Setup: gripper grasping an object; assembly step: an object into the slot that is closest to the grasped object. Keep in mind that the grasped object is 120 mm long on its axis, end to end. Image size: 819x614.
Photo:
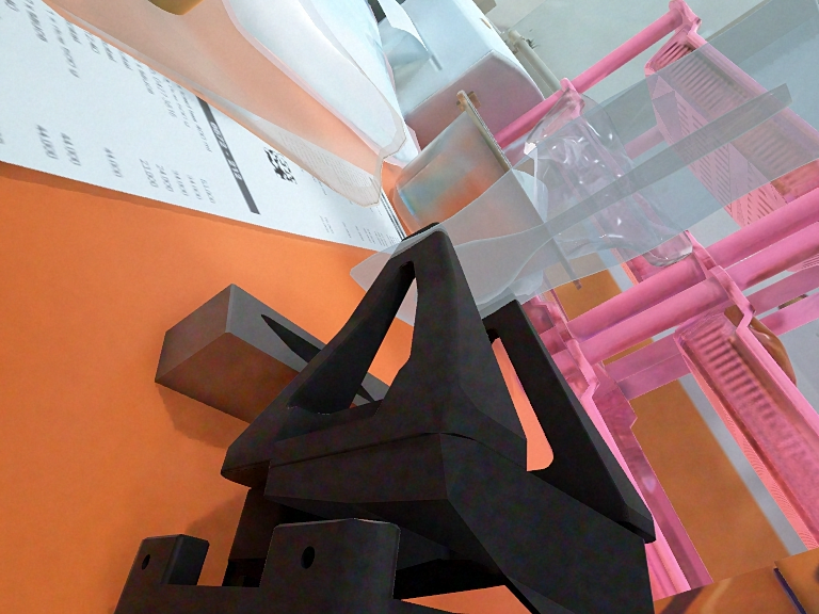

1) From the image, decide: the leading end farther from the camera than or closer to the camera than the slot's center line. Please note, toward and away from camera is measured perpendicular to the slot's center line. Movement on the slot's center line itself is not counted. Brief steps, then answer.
Leading end at (400, 315), slot at (324, 362)
Gap along the axis ≈ 22.1 mm
Pushed straight in, it lands at (349, 346)
Its miss has a component of 29.3 px farther from the camera
Scale that way ≈ 1.52 px/mm
Offset = 29.3 / 1.52 = 19.3 mm
Answer: farther
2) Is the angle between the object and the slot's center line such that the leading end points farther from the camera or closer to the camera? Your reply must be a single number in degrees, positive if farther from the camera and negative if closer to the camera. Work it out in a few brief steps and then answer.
If it were straight, the object would be seen about 70° from end-on
It's seen about 58° from end-on
Its back end leans 70 - 58 = 12° closer to the camera, so its leading end points farther from the camera
Answer: +12
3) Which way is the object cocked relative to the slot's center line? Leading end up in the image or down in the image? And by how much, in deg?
1° up
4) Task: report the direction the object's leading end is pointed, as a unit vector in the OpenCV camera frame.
[-0.75, 0.43, 0.51]
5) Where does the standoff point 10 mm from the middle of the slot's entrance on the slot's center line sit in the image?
(349, 347)
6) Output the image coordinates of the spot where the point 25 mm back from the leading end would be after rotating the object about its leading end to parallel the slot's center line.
(465, 276)
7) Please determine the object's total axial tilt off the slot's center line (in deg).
12
